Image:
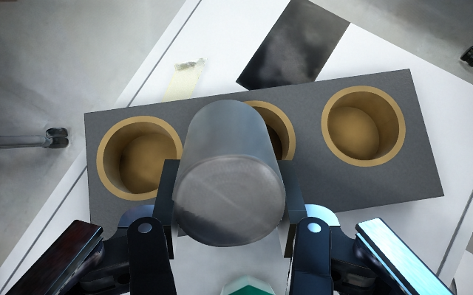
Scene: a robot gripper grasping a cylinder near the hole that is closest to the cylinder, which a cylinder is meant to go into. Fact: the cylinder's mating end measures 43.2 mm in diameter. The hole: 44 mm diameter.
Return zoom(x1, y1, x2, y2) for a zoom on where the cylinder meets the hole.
zoom(60, 0, 320, 260)
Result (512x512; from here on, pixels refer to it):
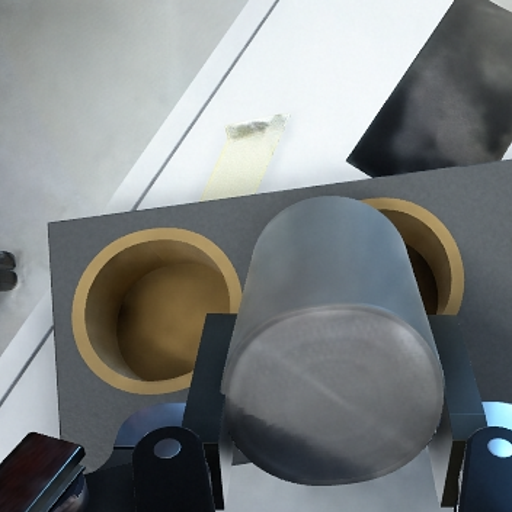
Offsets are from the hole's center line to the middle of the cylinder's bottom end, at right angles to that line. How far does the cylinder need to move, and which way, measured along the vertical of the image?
3.3 mm toward the top
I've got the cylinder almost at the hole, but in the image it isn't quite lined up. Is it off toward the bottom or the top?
bottom
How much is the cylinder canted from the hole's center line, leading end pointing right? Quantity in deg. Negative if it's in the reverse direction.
-2
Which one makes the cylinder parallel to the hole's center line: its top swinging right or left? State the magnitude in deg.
left, 2°
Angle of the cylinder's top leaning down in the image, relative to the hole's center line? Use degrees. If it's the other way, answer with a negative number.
39
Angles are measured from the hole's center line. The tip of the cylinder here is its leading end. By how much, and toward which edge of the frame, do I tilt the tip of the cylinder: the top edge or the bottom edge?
39° toward the bottom edge
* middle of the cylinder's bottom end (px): (330, 269)
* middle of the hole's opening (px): (380, 276)
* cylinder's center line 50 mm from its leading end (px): (332, 369)
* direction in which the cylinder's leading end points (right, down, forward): [-0.03, -0.45, 0.89]
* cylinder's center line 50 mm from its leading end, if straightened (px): (326, 209)
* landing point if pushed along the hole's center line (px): (331, 287)
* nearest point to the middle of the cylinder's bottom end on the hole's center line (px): (384, 257)
